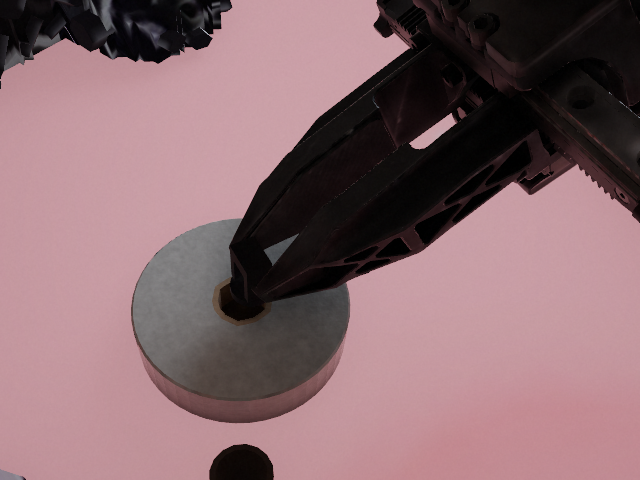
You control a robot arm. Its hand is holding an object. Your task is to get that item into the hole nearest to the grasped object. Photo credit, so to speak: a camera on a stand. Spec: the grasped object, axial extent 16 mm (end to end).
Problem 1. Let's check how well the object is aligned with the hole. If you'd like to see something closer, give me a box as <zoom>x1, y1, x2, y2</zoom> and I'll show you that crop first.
<zoom>210, 240, 360, 390</zoom>
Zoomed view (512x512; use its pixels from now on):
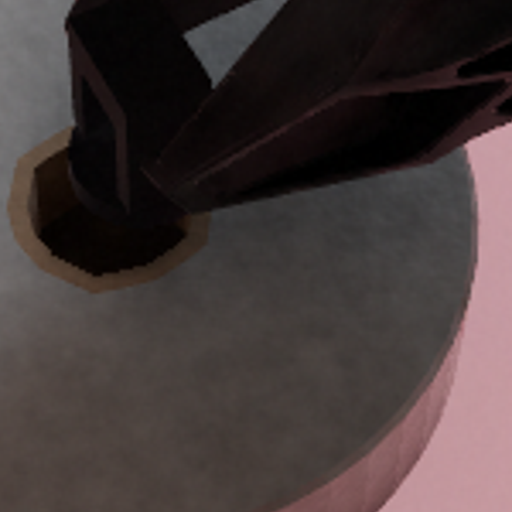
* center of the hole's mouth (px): [110, 201]
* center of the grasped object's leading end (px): [142, 170]
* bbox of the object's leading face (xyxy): [68, 111, 215, 232]
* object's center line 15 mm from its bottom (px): [139, 57]
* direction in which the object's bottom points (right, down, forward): [-0.07, 0.62, 0.78]
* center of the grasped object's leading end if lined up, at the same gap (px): [108, 138]
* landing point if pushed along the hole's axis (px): [143, 232]

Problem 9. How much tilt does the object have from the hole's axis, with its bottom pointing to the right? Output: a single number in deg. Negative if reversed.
0

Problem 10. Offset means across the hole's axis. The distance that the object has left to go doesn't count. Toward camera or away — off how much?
3.2 mm toward the camera.

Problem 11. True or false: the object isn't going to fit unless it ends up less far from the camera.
False
